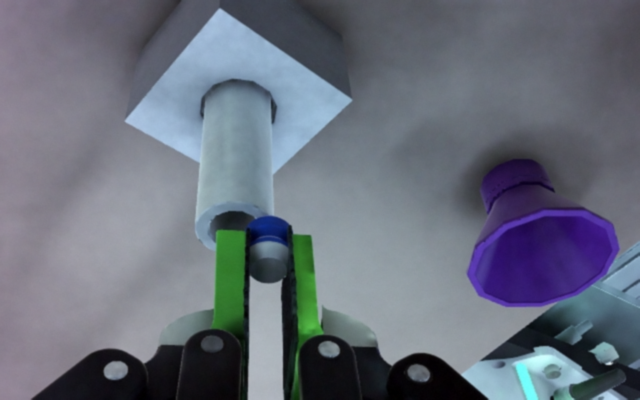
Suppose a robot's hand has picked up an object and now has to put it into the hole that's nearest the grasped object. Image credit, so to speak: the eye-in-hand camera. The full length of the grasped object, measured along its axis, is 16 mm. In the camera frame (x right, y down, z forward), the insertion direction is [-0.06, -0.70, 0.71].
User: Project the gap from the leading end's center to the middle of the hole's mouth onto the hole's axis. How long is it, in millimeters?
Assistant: 4.5 mm
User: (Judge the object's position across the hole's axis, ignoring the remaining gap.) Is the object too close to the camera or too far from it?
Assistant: Too close
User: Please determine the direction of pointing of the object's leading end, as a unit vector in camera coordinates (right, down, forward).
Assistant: [-0.05, -0.64, 0.76]
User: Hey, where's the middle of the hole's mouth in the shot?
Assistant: (234, 230)
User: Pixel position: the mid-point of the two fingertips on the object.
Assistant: (267, 269)
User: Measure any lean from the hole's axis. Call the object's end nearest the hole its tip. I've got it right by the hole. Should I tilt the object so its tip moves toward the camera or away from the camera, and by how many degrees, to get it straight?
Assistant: Tip toward the camera, 4°
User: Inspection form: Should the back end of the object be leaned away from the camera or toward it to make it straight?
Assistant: The back end should be leaned 4° away from the camera.
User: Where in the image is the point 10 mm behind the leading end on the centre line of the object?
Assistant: (268, 254)
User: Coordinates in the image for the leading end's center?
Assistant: (269, 228)
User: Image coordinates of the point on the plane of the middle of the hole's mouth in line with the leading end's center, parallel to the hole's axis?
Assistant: (268, 216)
